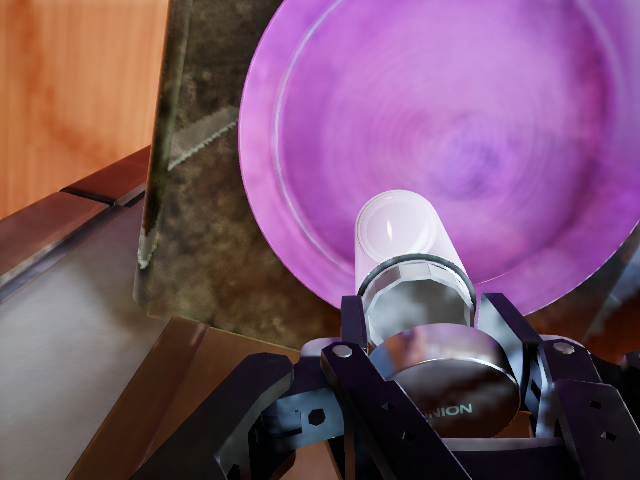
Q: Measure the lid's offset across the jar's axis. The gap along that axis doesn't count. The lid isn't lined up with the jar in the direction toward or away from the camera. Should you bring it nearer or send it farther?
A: Nearer
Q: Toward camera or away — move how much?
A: 4.4 mm toward the camera.
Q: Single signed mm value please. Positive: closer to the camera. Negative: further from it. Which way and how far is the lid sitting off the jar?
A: -4.4
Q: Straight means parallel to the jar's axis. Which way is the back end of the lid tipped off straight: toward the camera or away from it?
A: The back end is tipped away from the camera.
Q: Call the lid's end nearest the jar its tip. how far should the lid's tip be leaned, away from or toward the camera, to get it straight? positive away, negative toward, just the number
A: +12°
